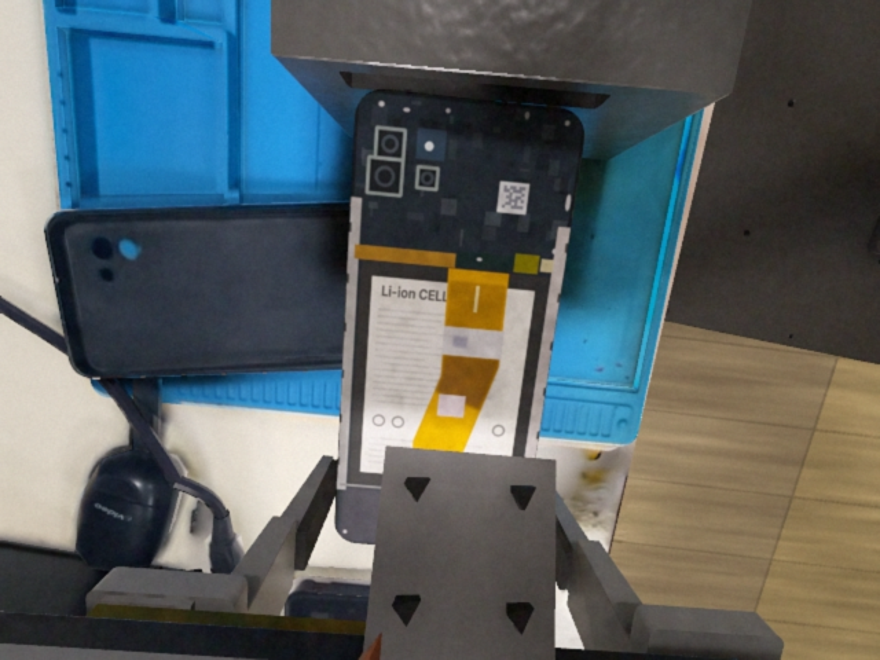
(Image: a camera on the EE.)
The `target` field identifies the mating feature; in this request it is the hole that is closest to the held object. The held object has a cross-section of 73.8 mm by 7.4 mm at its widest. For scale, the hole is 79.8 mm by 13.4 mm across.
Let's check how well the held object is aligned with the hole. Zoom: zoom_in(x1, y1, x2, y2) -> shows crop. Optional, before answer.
zoom_in(240, 0, 780, 540)
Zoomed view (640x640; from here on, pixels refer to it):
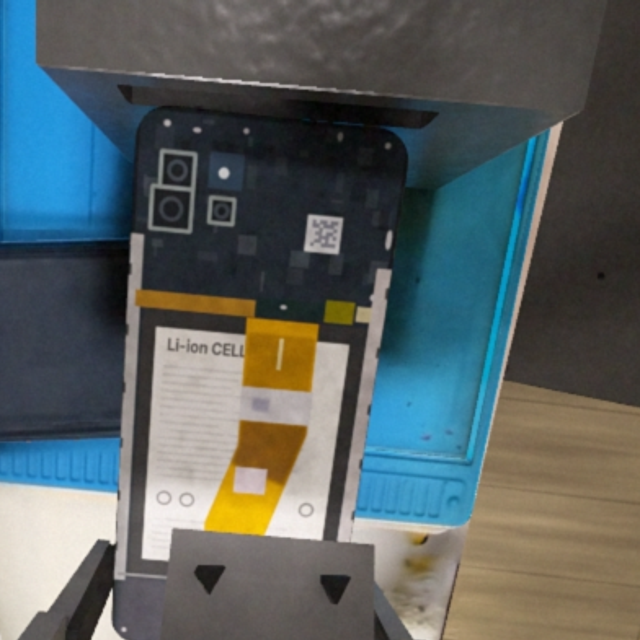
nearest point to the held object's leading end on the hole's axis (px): (275, 112)
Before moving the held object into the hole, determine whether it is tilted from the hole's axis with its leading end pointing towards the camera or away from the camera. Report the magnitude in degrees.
0 degrees
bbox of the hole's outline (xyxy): [115, 84, 440, 129]
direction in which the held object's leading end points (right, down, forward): [0.09, -0.98, -0.20]
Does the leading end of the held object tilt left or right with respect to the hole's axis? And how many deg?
0 degrees
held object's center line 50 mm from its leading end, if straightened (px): (257, 306)
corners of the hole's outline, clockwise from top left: (115, 84), (440, 112), (422, 129), (129, 104)
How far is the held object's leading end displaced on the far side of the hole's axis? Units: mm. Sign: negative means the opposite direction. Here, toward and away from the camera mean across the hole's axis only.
+7
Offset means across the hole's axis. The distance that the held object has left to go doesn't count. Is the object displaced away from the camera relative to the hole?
Yes
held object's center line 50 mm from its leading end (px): (256, 306)
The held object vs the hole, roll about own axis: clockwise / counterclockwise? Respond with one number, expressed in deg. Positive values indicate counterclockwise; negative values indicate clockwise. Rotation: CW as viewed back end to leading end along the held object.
-2
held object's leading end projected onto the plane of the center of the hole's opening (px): (275, 116)
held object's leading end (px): (275, 120)
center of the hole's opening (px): (276, 107)
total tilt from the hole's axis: 0 degrees
